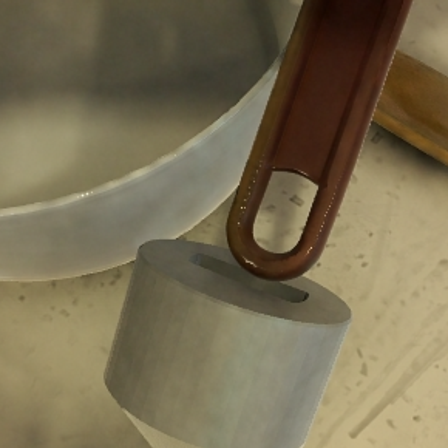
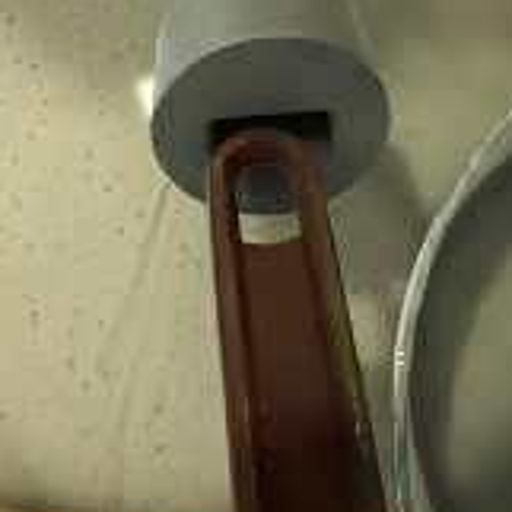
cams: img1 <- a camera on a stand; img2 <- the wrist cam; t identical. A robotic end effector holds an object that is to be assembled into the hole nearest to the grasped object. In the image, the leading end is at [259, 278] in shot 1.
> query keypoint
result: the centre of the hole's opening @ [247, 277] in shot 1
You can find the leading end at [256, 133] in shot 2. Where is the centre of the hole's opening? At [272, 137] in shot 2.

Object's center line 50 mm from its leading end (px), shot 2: [293, 417]
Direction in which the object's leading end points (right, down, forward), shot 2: [-0.12, -0.83, 0.55]
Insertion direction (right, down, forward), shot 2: [-0.09, -0.67, 0.74]
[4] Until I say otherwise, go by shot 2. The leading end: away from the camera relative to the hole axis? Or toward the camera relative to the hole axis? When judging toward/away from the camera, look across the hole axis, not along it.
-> Toward
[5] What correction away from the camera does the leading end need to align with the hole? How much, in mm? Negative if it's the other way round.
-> 2.7
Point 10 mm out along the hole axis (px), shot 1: [262, 232]
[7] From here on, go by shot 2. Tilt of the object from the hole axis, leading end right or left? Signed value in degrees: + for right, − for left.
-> -1
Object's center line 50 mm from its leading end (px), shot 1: [345, 44]
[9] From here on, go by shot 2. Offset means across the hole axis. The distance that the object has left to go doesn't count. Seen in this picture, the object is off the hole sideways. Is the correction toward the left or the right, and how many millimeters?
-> Toward the right, 2.9 mm
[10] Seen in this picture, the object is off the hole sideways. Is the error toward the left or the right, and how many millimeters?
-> Toward the left, 2.9 mm
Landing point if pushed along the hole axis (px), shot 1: [257, 284]
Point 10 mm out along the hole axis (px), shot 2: [277, 174]
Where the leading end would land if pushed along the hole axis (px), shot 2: [255, 128]
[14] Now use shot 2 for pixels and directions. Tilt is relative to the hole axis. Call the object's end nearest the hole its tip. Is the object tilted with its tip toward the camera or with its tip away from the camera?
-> It's tilted 14° with its tip toward the camera.
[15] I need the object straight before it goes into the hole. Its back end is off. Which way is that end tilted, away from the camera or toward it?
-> Away from the camera.
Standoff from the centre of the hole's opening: 1.4 mm
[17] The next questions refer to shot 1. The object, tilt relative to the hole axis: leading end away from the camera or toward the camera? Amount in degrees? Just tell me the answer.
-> Toward, 14 deg
